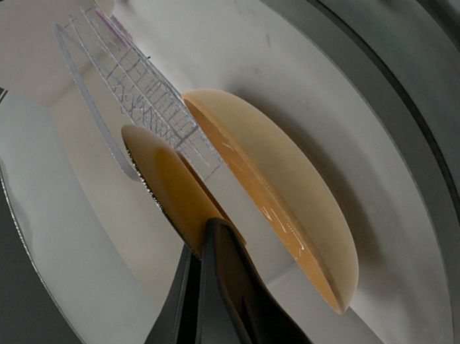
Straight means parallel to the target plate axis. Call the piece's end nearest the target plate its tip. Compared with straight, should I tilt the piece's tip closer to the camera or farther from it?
Closer to the camera.

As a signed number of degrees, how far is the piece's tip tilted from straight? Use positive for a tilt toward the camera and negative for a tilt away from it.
-6.5°

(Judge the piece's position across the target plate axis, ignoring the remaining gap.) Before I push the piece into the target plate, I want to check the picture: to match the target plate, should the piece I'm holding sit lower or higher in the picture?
lower
